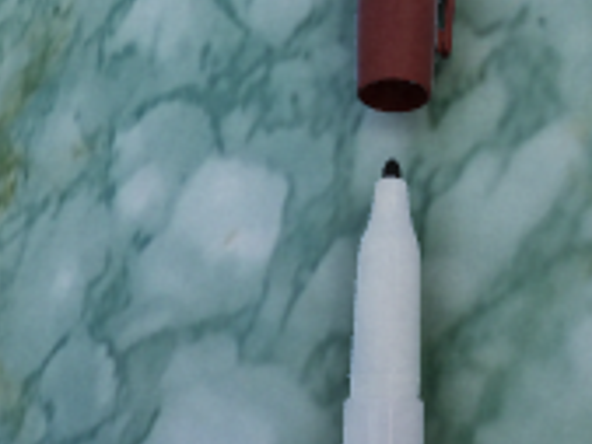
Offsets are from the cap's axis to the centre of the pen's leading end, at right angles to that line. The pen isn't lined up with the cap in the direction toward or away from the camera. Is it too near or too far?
Too near
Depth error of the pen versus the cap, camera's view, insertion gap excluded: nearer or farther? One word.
nearer
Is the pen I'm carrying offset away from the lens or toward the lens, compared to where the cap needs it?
It's offset toward the lens.
